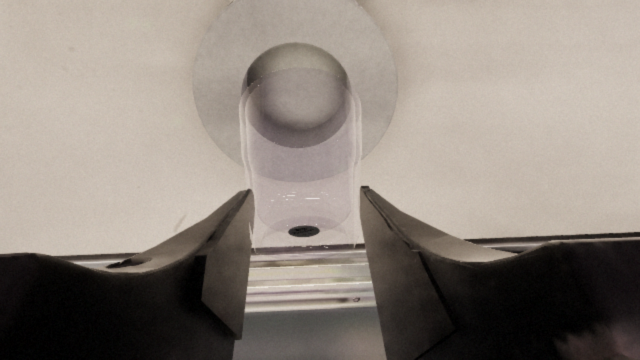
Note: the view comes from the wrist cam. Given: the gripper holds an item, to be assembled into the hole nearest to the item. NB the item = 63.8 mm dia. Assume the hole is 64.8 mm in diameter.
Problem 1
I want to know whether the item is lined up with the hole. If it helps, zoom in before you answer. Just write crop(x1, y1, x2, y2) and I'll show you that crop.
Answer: crop(140, 0, 450, 310)
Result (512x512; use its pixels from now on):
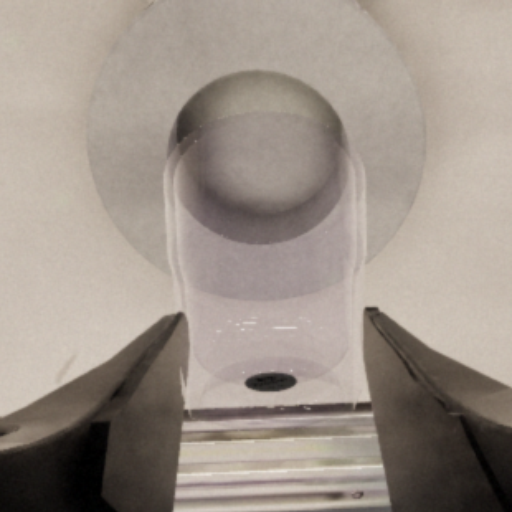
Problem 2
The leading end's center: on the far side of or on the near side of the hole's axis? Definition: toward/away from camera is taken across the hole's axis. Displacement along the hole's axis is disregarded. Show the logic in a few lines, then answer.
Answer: Leading end at (265, 189), hole at (259, 165)
Gap along the axis ≈ 23.7 mm
Pushed straight in, it lands at (265, 161)
Its miss has a component of 4.3 px to the near side
Scale that way ≈ 2.68 px/mm
Offset = 4.3 / 2.68 = 1.6 mm
Answer: Near side
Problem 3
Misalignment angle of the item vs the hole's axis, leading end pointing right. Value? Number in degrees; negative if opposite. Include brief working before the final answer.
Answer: Leading end at (265, 189)
50 mm back along its center line: (270, 328)
If it were straight, that would be at (266, 273)
The difference has a component of 4.8 px right
At about 3.82 px/mm, that's 4.8 / 3.82 = 1.3 mm
Its back end leans asin(1.3 / 50) = 1° that way, so its leading end points left
Answer: -1
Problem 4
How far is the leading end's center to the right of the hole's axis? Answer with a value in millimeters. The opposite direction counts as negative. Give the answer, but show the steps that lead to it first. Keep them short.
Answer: Leading end at (265, 189), hole at (259, 165)
Gap along the axis ≈ 23.7 mm
Pushed straight in, it lands at (265, 161)
Its miss has a component of 5.8 px right
Scale that way ≈ 2.81 px/mm
Offset = 5.8 / 2.81 = 2.1 mm
Answer: 2.1
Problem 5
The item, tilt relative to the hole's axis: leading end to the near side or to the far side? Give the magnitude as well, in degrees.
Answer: Near side, 25 degrees
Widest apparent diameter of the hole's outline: 183 px
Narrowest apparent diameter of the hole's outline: 173 px
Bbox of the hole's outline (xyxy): [167, 69, 349, 244]
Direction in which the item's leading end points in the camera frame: [-0.06, -0.86, 0.50]
